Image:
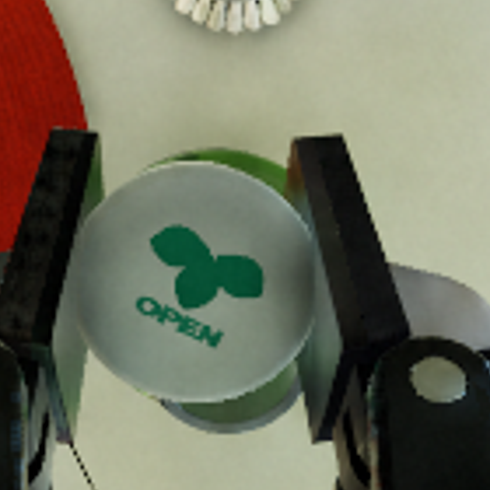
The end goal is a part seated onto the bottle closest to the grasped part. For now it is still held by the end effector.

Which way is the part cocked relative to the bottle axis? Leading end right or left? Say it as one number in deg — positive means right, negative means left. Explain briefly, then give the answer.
Leading end at [192, 264]
10 mm back along its center line: [194, 278]
If it were straight, that would be at [192, 278]
The difference has a component of 1.6 px right
At about 8.09 px/mm, that's 1.6 / 8.09 = 0.2 mm
Its rear end leans asin(0.2 / 10) = 1° that way, so its leading end points left
=> -1
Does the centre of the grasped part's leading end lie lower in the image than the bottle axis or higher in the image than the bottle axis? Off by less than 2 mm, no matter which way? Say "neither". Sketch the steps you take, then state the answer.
Leading end at [192, 264], bottle at [229, 363]
Gap along the axis ≈ 6.8 mm
Pushed straight on, it lands at [193, 257]
Its miss has a component of 106.3 px up in the image
Scale that way ≈ 6.22 px/mm
Offset = 106.3 / 6.22 = 17.1 mm
=> Higher
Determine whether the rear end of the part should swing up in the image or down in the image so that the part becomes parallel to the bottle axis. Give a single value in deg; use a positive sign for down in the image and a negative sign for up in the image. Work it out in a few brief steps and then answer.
Leading end at [192, 264]
10 mm back along its center line: [194, 278]
If it were straight, that would be at [192, 278]
The difference has a component of 0.1 px up in the image
At about 7.63 px/mm, that's 0.1 / 7.63 = 0.0 mm
Its rear end leans asin(0.0 / 10) = 0° that way
=> 0
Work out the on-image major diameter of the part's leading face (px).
214 px
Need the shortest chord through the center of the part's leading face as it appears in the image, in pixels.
202 px
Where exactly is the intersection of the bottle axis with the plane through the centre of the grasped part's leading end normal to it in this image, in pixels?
[231, 377]
